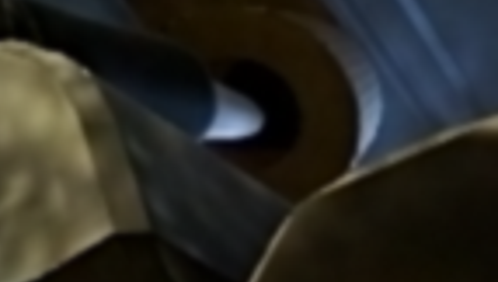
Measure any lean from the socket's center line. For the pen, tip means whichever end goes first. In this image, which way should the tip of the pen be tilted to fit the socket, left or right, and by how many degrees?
Left, 14 degrees
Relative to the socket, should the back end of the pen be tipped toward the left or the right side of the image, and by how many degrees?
Toward the right side, 14 degrees
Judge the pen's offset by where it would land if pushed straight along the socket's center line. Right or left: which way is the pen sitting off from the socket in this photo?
right
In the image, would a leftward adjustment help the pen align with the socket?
Yes
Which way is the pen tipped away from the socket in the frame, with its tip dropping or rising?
dropping
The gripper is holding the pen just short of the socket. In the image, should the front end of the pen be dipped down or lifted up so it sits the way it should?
up
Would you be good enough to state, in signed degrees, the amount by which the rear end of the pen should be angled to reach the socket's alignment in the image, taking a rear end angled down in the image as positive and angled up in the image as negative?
+8°
